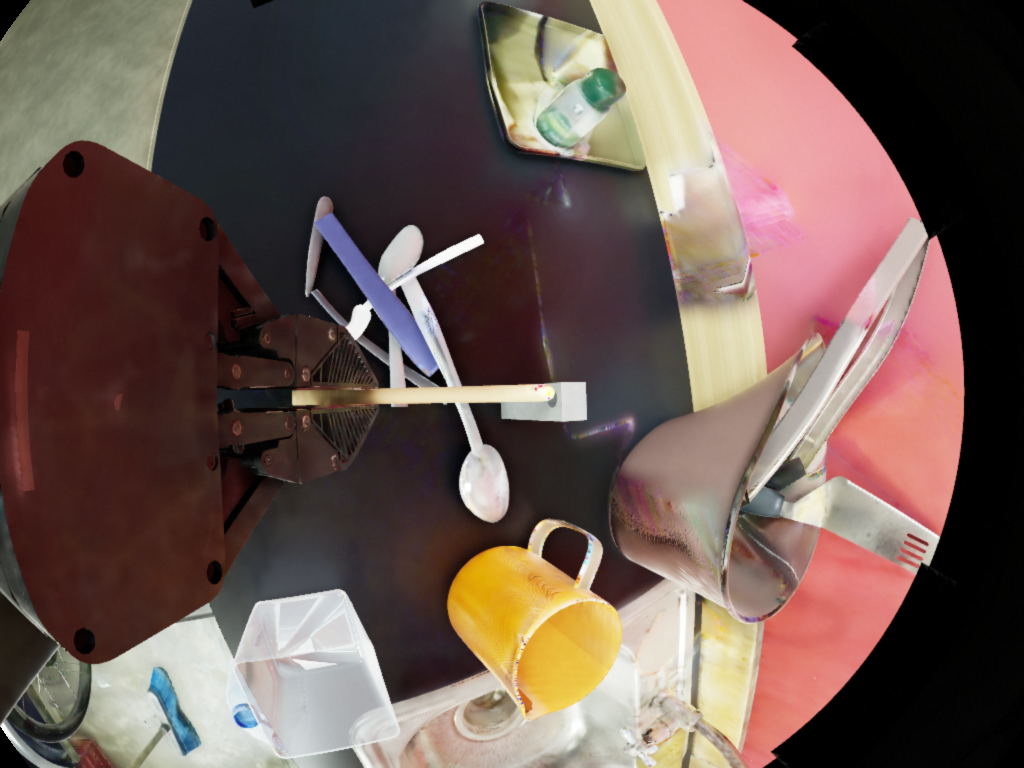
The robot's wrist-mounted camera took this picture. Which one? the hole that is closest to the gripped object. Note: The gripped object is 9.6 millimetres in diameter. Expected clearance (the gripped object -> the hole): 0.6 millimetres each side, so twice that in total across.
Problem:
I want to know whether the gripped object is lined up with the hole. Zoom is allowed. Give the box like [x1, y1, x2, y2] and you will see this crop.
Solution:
[480, 330, 600, 450]
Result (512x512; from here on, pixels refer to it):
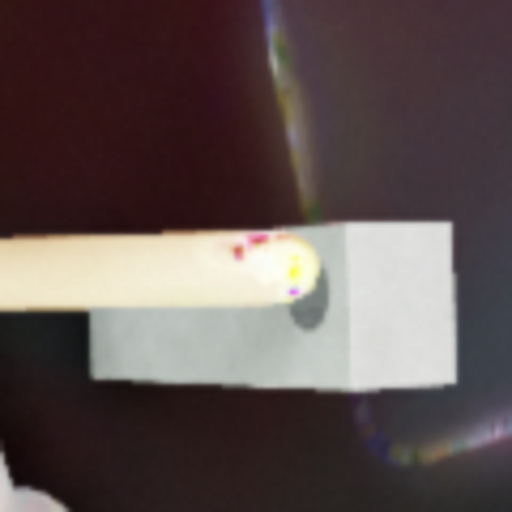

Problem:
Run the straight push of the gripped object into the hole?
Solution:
Not yet. Tilt the gripped object's tail end 3° toward the camera, pivoting on its leading end. Shift the gripped object 3.4 mm down in the image and 8.8 mm away from the camera. Then guide it straight in.

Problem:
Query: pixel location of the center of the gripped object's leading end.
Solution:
(313, 266)

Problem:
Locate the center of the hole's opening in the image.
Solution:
(307, 292)

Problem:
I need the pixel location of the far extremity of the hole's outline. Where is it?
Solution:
(286, 292)

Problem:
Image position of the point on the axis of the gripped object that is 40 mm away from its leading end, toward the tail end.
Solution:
(26, 273)

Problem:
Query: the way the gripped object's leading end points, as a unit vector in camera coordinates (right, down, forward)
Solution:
[0.91, -0.01, 0.41]

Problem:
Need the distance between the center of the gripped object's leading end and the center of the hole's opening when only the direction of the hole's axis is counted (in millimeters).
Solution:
4.6 mm

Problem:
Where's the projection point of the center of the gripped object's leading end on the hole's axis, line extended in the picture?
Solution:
(278, 293)

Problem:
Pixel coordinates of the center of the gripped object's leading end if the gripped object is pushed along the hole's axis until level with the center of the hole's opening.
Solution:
(342, 266)
